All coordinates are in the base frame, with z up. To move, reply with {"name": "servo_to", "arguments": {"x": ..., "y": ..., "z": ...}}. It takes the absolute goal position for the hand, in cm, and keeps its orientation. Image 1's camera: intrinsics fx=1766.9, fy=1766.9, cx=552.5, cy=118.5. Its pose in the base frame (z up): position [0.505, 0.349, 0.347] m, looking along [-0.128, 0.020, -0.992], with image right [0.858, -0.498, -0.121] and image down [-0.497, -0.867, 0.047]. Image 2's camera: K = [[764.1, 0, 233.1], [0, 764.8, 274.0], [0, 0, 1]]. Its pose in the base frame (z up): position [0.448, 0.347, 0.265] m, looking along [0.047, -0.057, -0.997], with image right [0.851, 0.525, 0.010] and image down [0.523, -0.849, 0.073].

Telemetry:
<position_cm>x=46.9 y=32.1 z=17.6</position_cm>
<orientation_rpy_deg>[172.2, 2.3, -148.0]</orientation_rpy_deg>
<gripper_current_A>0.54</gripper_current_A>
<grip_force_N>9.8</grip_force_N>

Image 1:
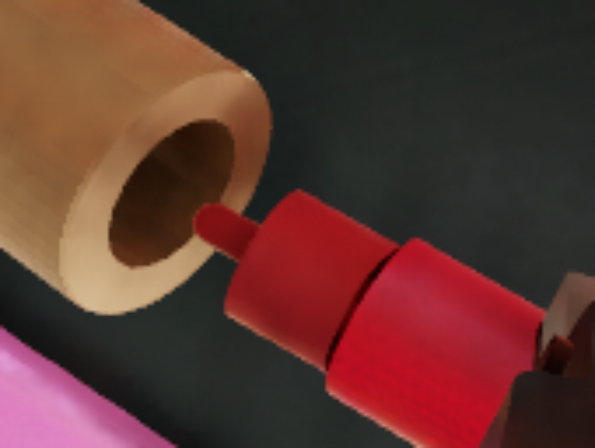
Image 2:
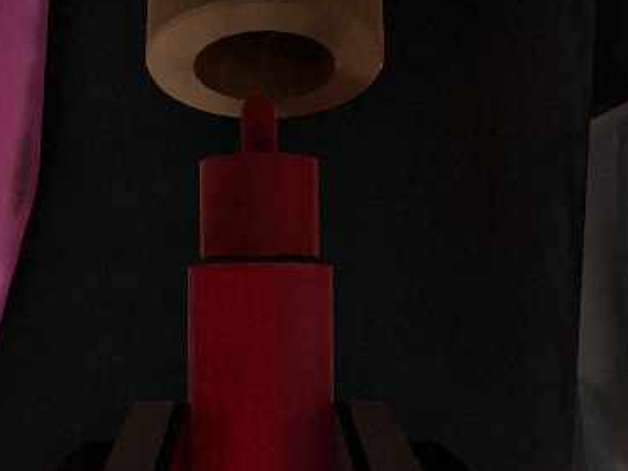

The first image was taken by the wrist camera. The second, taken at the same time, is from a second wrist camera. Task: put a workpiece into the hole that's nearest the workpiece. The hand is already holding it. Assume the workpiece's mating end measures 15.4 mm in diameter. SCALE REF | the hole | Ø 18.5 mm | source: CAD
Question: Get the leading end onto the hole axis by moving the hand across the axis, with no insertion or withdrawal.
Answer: {"name": "servo_to", "arguments": {"x": 46.9, "y": 32.2, "z": 17.7}}
